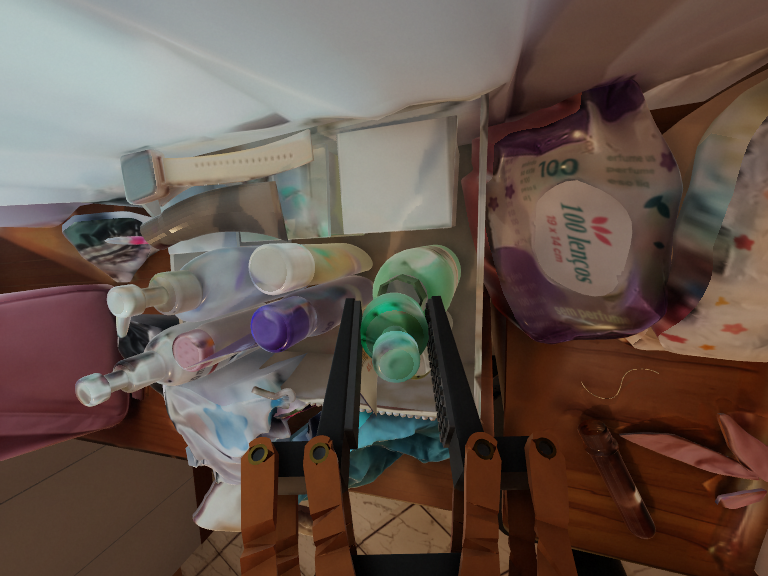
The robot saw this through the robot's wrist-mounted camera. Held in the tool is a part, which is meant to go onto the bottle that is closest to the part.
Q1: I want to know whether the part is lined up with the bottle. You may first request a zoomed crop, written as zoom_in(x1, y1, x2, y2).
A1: zoom_in(330, 250, 470, 390)
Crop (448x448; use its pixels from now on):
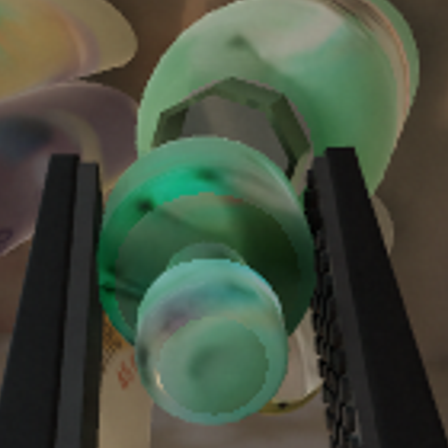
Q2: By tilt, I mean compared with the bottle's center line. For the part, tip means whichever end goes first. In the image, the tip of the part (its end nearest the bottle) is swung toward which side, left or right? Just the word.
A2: left
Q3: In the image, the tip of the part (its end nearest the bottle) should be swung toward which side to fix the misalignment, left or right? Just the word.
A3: right
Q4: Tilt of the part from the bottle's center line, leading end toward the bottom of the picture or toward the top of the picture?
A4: up
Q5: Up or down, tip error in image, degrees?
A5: Up 7°
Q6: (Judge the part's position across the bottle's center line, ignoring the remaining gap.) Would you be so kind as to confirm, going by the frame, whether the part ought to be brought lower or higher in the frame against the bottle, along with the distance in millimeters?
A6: Higher, 8.6 mm
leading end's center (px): (203, 231)
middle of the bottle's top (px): (219, 164)
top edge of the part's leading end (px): (204, 135)
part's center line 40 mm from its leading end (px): (212, 357)
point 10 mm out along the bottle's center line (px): (205, 176)
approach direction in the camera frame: [0.30, -0.16, 0.94]
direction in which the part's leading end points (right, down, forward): [0.00, -0.29, 0.96]
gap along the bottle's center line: 13.7 mm
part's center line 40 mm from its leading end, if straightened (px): (119, 316)
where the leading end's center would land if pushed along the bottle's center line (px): (223, 211)
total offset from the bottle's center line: 8.6 mm
